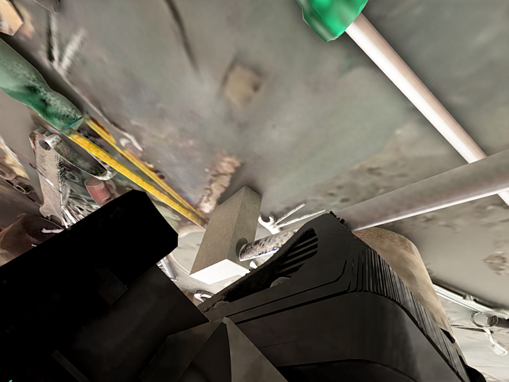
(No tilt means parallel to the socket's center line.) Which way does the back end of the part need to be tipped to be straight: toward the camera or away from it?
The back end needs to be tipped away from the camera.

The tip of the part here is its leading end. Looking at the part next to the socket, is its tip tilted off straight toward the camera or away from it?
Its tip is tilted off away from the camera.

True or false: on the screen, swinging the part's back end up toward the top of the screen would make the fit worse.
False

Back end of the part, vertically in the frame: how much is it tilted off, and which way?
3°, down

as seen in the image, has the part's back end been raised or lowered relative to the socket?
it's been lowered.

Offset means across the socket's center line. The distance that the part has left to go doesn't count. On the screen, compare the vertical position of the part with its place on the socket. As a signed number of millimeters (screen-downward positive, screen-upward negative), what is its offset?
+3.7 mm

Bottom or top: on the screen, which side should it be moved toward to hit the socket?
top

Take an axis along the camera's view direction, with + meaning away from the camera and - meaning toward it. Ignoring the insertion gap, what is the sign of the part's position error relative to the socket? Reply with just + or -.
-

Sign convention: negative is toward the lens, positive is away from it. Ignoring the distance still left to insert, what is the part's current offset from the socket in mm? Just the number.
-2.5

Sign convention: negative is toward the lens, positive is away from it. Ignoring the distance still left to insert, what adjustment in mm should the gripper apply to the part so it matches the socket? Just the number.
2.5
